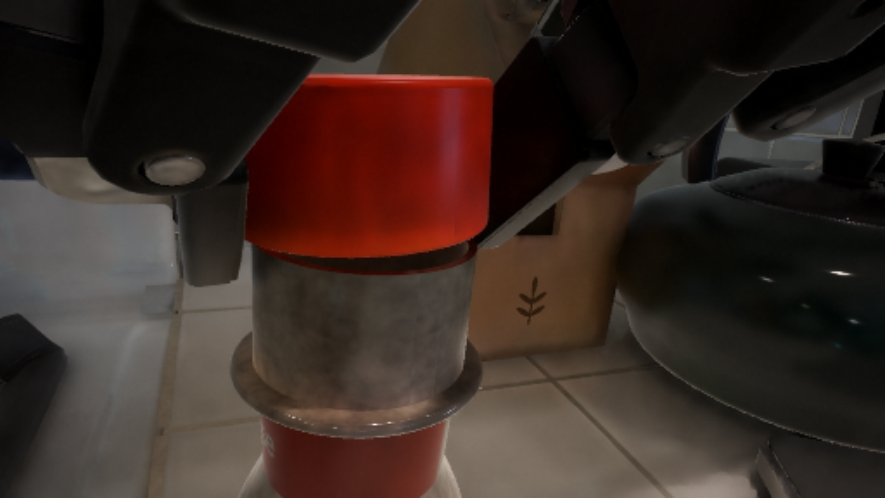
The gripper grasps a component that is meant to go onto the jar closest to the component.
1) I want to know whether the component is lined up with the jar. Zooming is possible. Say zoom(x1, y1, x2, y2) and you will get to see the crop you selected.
zoom(150, 0, 580, 430)
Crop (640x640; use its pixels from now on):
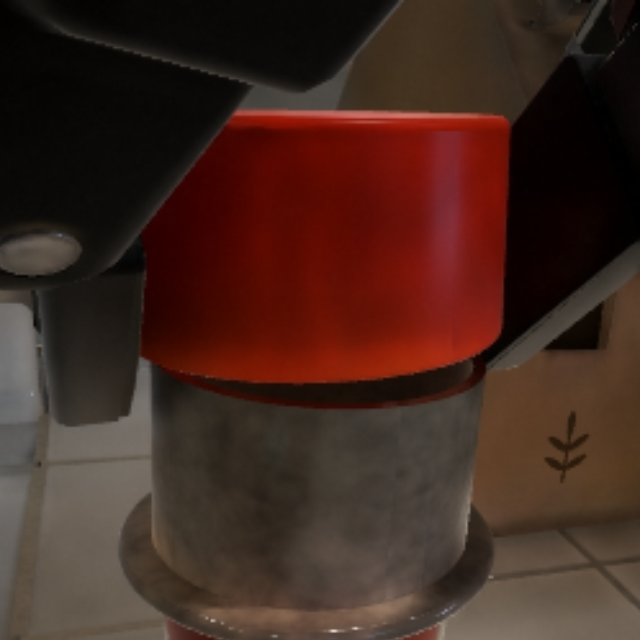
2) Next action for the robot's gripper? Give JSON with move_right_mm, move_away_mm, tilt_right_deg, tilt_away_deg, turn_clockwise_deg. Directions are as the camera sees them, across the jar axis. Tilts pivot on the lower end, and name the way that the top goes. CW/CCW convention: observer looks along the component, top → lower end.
{"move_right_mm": 0.8, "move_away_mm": -2.2, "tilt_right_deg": 5, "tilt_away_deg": 0, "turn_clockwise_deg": 0}
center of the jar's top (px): (323, 350)
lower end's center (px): (318, 324)
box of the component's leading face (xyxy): [123, 285, 501, 385]
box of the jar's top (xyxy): [149, 309, 486, 409]
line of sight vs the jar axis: 73.3°
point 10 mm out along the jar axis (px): (328, 264)
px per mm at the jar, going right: 8.8
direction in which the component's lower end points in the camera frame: [-0.01, 0.95, 0.31]
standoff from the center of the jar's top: 2.4 mm
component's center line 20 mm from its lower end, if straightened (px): (328, 147)
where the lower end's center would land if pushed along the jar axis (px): (317, 345)
